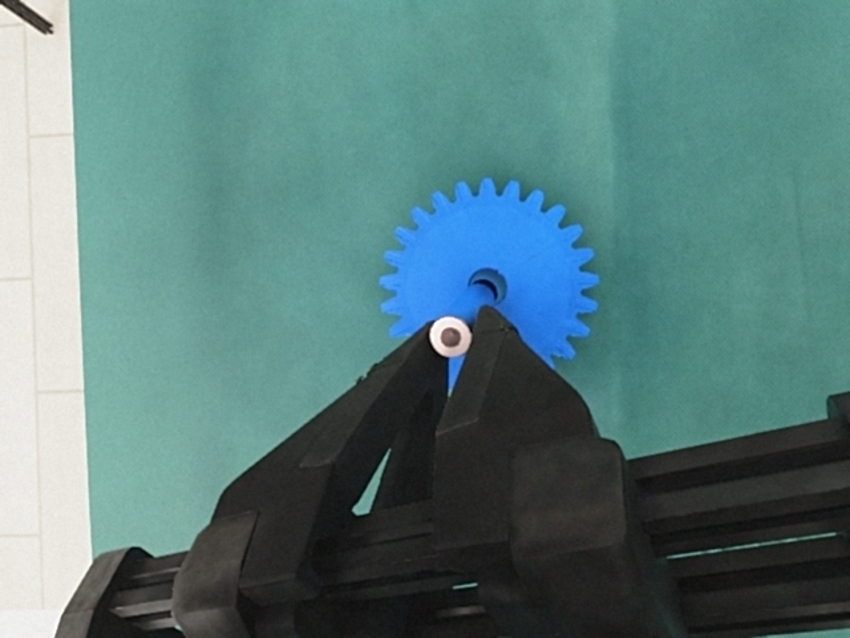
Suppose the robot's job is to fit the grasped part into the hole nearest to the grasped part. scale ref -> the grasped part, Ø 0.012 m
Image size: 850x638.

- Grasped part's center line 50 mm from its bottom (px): x=450, y=337
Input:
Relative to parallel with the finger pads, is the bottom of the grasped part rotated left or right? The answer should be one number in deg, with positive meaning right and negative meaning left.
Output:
-2
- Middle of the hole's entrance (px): x=487, y=287
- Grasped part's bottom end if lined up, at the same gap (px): x=488, y=286
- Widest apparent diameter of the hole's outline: 37 px
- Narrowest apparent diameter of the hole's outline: 36 px
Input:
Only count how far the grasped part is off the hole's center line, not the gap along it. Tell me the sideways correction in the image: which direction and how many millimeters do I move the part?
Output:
Right, 3.7 mm
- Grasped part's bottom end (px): x=478, y=299
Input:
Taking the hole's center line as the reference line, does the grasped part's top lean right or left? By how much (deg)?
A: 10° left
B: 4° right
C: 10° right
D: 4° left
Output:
A
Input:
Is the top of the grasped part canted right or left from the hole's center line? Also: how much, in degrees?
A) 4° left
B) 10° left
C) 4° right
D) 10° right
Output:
B
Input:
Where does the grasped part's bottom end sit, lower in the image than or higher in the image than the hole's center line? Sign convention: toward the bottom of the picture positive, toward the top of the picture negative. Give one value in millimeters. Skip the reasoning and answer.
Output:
4.9
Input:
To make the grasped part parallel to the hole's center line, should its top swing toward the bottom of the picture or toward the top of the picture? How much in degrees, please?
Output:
Up, 14°
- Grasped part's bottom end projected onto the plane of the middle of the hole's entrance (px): x=477, y=300
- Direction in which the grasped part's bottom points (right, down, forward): [0.24, -0.24, 0.94]
